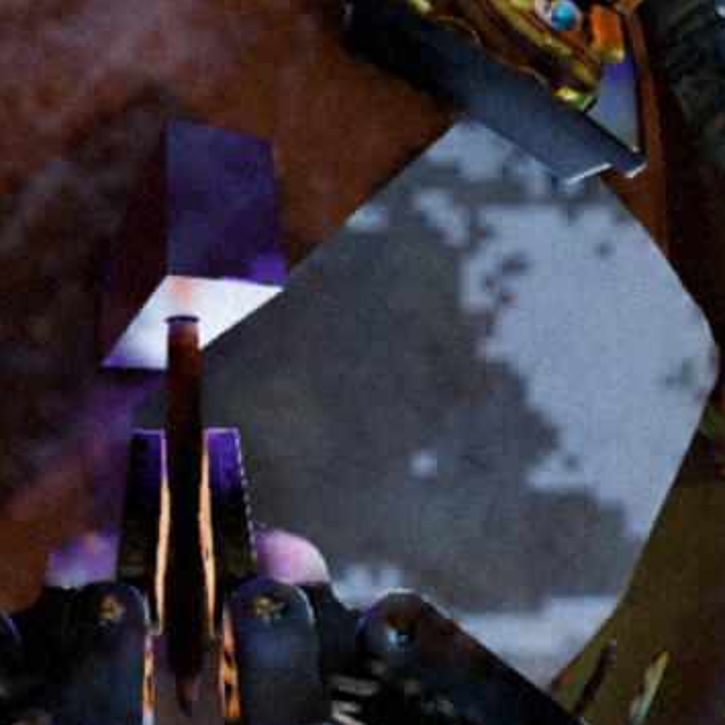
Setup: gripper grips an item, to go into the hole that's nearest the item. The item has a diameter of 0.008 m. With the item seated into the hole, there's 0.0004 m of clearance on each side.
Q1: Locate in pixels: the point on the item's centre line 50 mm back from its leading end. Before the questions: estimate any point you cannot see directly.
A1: (184,538)

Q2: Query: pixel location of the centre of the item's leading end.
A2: (183,326)

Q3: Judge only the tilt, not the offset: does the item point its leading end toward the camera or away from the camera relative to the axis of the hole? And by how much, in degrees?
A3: Away, 5 degrees

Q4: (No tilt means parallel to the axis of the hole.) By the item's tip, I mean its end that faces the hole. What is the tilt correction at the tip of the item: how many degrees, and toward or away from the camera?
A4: 5° toward the camera

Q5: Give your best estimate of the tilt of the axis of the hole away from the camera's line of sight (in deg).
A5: 72 degrees

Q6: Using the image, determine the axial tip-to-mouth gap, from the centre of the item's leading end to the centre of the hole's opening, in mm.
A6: 2.2 mm

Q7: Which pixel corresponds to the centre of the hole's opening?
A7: (182,320)

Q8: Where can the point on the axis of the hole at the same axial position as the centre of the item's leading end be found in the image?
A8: (182,328)

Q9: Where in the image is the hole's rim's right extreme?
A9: (200,320)

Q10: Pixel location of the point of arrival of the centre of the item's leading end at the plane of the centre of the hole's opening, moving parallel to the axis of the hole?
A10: (182,317)
